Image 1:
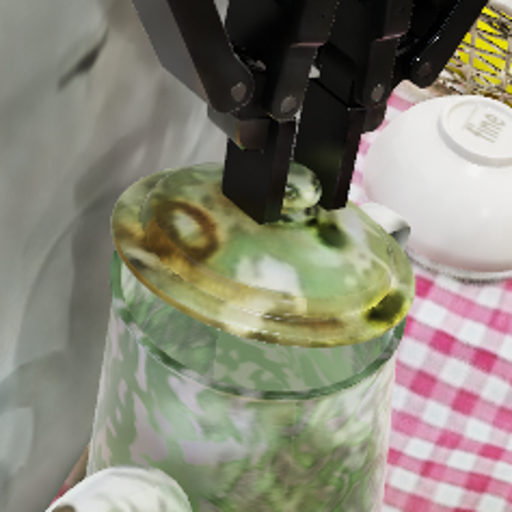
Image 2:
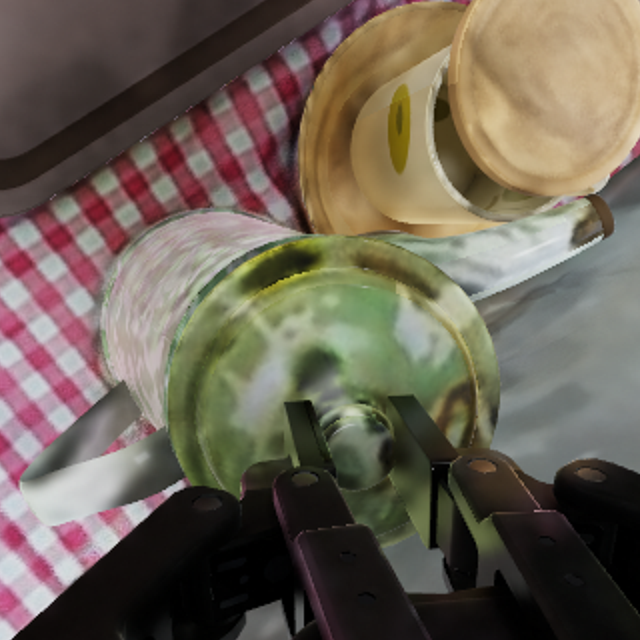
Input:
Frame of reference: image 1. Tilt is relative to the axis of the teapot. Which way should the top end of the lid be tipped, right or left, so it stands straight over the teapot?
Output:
It should be tipped left.
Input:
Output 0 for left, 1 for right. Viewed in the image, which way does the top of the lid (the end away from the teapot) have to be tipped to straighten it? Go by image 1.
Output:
0
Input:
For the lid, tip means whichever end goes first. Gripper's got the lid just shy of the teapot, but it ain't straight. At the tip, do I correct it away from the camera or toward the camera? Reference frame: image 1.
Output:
Away
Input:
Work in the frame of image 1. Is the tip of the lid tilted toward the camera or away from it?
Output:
toward
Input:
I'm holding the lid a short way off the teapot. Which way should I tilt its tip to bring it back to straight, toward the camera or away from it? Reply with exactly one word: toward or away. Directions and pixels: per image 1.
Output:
away
